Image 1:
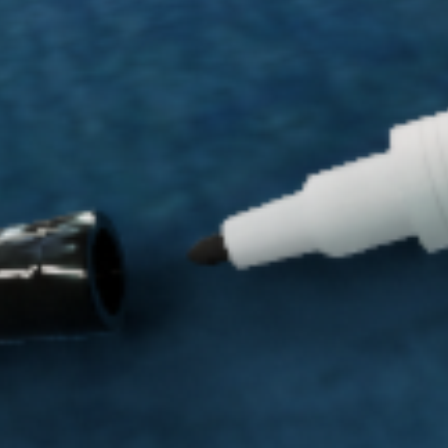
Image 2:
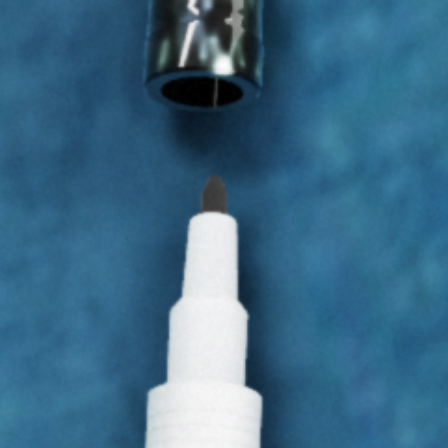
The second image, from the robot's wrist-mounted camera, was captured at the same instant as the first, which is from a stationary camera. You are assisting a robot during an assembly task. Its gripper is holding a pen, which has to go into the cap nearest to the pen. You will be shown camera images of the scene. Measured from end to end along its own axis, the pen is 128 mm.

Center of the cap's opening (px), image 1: x=108, y=271
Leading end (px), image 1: x=189, y=257
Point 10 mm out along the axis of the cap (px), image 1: x=181, y=260
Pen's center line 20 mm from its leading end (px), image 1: x=327, y=215
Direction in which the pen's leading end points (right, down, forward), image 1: [-0.93, 0.28, 0.22]
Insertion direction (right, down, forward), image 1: [-0.98, 0.15, 0.09]
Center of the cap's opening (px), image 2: x=201, y=92
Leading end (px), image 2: x=215, y=177
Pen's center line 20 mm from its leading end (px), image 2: x=208, y=317
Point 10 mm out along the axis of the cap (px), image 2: x=198, y=170
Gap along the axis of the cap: 10.3 mm
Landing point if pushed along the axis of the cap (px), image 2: x=219, y=98
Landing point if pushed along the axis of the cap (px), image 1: x=115, y=268

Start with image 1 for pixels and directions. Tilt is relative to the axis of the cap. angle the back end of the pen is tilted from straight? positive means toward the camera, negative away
+8°

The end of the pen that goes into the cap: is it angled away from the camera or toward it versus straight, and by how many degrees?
Away from the camera, 8°

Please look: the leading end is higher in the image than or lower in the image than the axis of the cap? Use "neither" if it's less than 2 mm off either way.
neither

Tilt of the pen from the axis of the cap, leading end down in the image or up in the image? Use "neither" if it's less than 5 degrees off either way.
Down

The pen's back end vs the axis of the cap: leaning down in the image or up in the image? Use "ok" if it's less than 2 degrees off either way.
Up

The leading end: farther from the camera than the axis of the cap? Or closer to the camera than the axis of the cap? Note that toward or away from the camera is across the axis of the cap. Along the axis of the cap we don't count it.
Farther

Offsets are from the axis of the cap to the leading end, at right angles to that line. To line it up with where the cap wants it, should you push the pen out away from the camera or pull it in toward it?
Pull in

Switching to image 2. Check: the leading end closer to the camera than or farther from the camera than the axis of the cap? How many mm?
2.1 mm farther

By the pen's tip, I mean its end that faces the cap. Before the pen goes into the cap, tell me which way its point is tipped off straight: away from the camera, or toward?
Away
